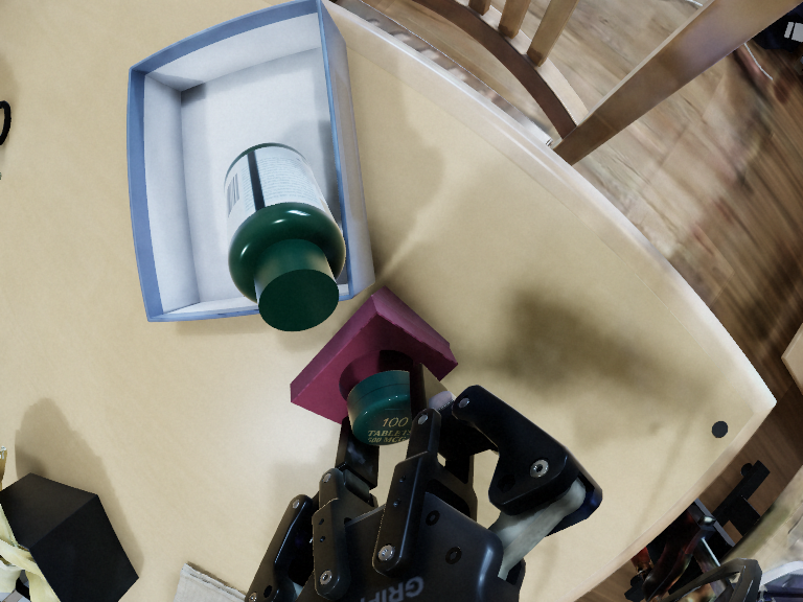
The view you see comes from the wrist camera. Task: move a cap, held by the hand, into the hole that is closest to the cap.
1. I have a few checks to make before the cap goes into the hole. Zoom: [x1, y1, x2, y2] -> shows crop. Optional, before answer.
[310, 320, 460, 470]
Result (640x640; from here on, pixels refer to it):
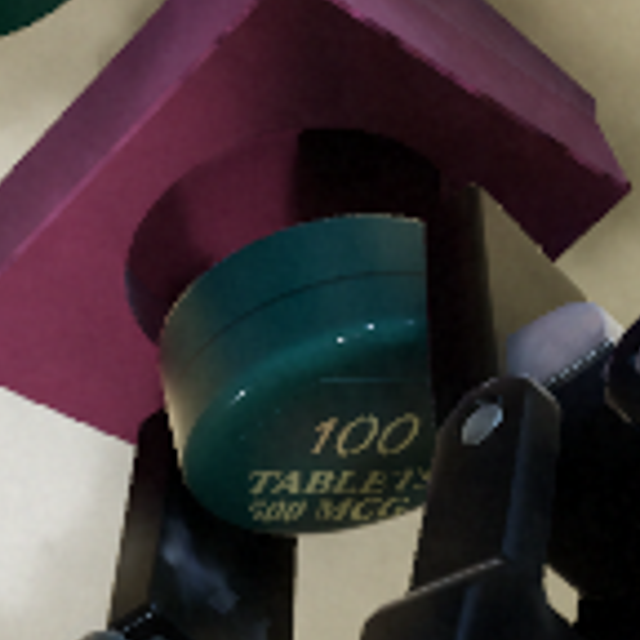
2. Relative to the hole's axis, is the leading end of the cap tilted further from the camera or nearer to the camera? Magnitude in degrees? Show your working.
If it were straight, the cap would be seen about 47° from end-on
It's seen about 54° from end-on
Its tail end leans 54 - 47 = 7° further from the camera, so its leading end points nearer to the camera
Answer: 7° nearer
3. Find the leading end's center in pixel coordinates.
[321, 324]
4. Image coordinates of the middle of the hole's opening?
[297, 263]
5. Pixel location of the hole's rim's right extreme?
[462, 213]
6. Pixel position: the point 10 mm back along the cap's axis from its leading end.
[344, 391]
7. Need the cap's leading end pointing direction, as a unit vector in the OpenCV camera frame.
[-0.28, -0.62, 0.74]
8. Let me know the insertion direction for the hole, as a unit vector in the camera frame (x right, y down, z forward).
[-0.24, -0.52, 0.82]
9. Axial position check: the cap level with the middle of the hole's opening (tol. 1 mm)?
No
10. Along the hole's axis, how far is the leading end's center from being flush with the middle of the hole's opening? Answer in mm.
11.2 mm
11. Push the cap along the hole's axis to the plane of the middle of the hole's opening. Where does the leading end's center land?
[302, 260]
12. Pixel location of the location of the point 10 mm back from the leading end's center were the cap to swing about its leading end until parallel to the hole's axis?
[340, 385]
